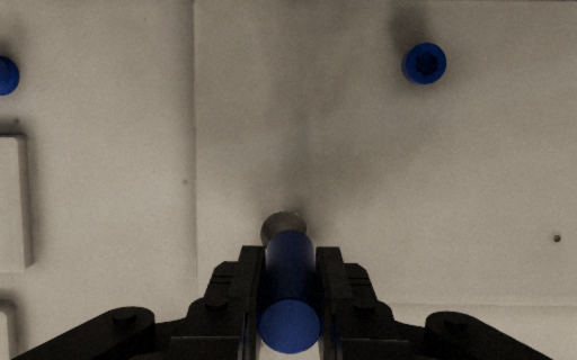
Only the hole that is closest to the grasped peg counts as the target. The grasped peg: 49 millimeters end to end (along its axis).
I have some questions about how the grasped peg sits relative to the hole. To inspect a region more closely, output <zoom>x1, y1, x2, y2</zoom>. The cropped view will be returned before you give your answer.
<zoom>170, 140, 370, 340</zoom>
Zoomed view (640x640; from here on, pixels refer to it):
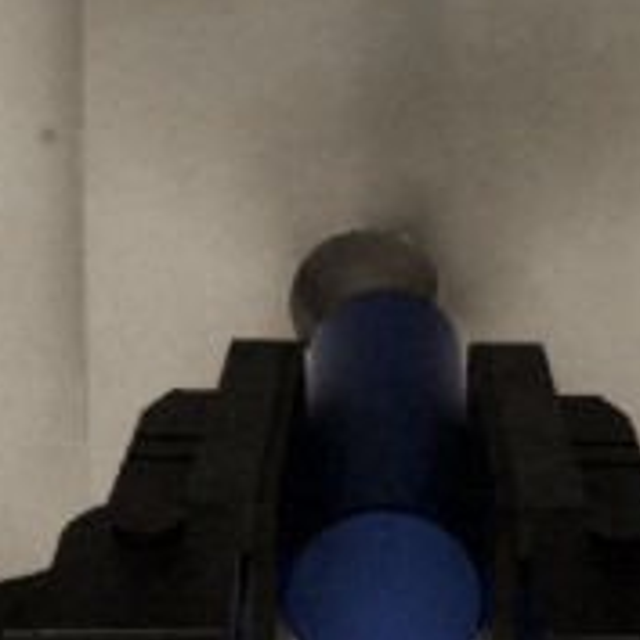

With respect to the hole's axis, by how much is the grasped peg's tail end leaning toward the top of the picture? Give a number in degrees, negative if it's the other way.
-7

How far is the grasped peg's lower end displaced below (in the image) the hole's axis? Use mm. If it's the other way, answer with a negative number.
+4.0

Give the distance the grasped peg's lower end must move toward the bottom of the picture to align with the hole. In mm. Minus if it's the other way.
-4.0

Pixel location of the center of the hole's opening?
[366, 303]

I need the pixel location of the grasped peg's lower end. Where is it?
[385, 357]

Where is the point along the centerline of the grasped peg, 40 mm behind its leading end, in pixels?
[384, 543]

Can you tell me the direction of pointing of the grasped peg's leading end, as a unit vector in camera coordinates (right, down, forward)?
[0.01, -0.26, 0.97]

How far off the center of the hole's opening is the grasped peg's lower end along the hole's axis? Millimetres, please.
Unclear when looking along the axis: about 0 to 18 mm. A look from the side would settle it.

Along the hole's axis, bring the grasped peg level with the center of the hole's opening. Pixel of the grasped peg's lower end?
[385, 338]

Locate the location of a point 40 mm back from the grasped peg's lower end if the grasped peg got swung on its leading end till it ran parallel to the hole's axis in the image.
[383, 490]
